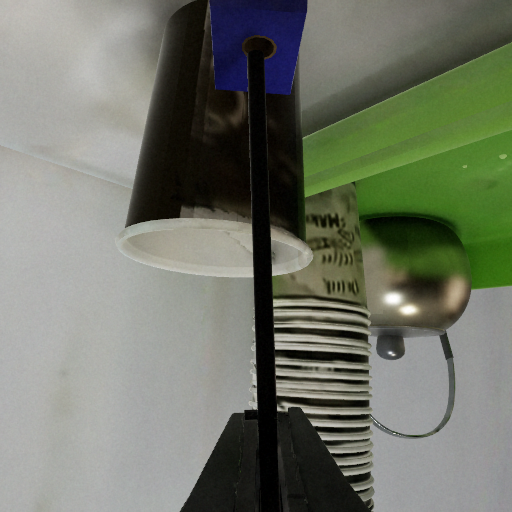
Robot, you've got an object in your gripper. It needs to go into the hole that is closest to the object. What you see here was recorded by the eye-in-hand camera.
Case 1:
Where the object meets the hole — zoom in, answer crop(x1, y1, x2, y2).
crop(140, 0, 360, 220)
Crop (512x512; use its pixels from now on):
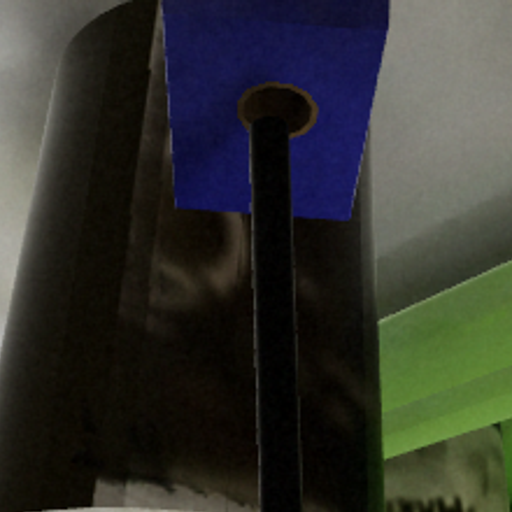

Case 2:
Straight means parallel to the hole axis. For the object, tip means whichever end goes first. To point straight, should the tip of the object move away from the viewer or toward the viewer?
away

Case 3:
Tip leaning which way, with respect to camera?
Toward the camera.

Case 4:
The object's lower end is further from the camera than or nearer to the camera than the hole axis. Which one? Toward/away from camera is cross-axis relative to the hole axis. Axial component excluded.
Nearer
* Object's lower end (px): (268, 128)
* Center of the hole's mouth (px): (277, 111)
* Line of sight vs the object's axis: 57°
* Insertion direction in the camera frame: [0.05, -0.97, 0.25]
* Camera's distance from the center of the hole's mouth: 12.8 cm
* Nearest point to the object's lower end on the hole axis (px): (273, 165)
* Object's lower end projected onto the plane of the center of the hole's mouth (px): (272, 72)
